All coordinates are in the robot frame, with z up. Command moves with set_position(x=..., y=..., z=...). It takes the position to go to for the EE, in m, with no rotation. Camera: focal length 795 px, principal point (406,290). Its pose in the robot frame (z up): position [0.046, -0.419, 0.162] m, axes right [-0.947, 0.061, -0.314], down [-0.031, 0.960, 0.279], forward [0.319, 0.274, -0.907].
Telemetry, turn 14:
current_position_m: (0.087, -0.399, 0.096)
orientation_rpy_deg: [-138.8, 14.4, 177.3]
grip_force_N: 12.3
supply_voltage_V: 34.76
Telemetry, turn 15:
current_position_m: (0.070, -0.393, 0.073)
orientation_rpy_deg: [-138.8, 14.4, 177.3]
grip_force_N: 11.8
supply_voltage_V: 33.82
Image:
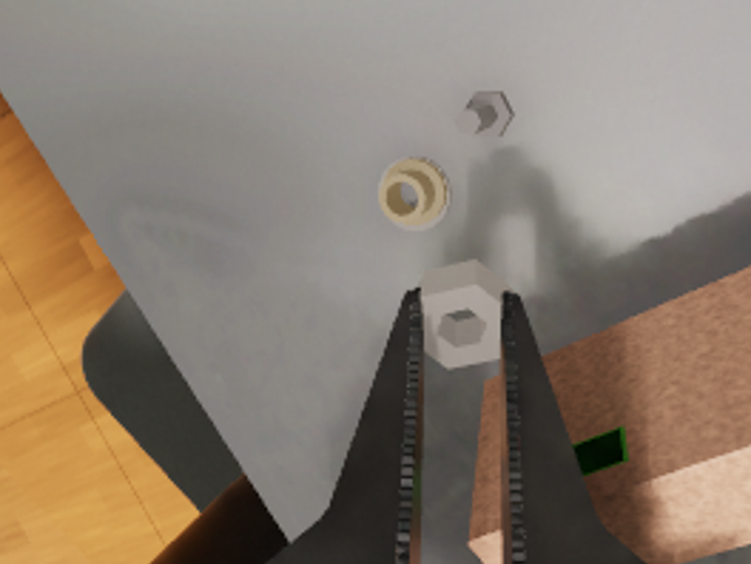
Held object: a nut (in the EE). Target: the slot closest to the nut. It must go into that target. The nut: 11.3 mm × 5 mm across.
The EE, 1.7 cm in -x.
set_position(x=0.053, y=-0.393, z=0.073)
